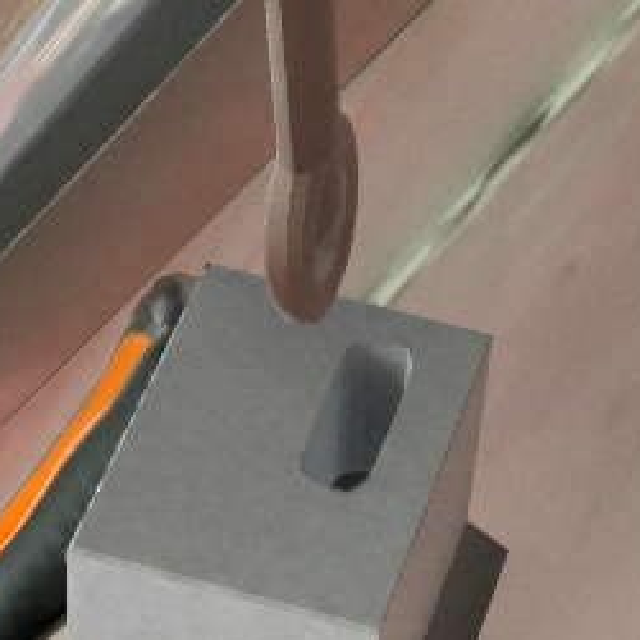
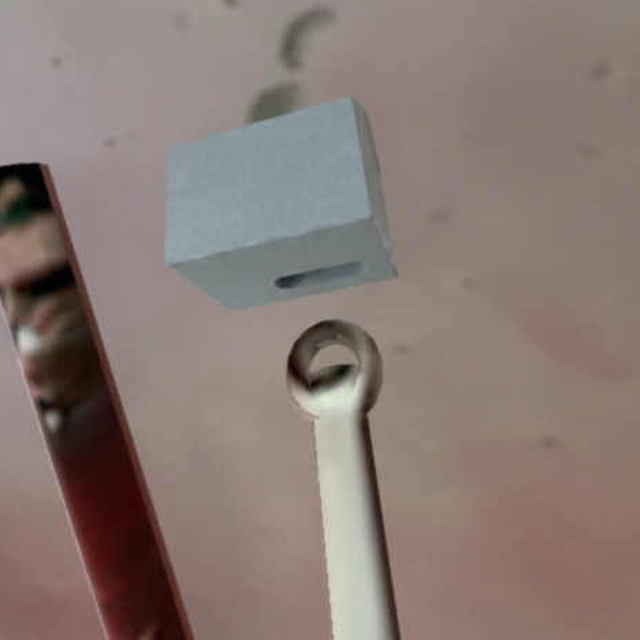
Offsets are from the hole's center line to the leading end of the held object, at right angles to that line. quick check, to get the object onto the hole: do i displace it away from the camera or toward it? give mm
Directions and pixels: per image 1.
toward the camera, 3.3 mm

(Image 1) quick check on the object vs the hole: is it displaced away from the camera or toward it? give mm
away from the camera, 3.3 mm

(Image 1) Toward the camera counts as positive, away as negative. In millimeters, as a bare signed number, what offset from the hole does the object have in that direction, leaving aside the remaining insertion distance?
-3.3

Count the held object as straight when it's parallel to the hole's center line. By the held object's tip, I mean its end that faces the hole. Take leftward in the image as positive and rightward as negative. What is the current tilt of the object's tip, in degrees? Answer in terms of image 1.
-6°

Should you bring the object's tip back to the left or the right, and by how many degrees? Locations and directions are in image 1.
The left, 6°

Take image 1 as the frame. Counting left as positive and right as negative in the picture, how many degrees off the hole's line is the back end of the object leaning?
6°

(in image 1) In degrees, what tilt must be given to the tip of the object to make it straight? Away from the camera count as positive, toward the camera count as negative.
+3°

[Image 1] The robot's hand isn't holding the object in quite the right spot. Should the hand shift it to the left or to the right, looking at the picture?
It should shift it to the right.

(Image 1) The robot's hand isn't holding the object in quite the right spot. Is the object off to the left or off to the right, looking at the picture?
It's off to the left.

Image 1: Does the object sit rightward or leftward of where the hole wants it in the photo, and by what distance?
Leftward, 6.5 mm
